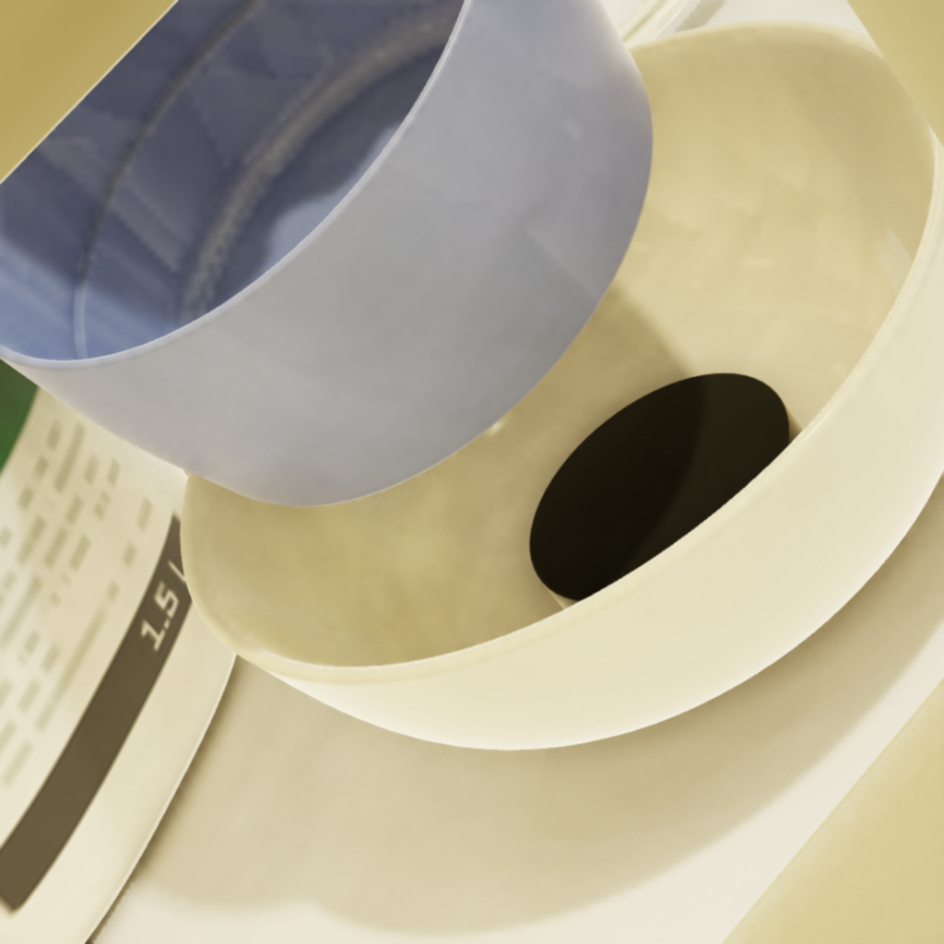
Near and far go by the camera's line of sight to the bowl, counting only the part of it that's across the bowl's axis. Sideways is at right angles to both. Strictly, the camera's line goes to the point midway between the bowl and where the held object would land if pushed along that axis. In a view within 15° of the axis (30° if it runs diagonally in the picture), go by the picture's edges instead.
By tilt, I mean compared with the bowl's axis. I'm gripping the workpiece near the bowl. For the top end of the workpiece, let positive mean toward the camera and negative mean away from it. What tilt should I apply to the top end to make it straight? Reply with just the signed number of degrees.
-9

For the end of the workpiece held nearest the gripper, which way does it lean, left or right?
left

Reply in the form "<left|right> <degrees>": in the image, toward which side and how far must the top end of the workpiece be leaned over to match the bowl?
right 7

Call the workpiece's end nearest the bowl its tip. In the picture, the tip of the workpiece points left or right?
right

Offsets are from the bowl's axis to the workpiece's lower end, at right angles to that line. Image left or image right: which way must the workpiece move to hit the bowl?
Image right

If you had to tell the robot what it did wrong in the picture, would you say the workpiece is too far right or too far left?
I'd say it's too far left.

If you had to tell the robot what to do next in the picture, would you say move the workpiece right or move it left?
I'd say move it right.

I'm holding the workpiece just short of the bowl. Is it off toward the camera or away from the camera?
It's off away from the camera.

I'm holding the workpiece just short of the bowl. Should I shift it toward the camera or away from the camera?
I should shift it toward the camera.

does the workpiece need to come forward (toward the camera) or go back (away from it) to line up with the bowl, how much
forward, 19 mm
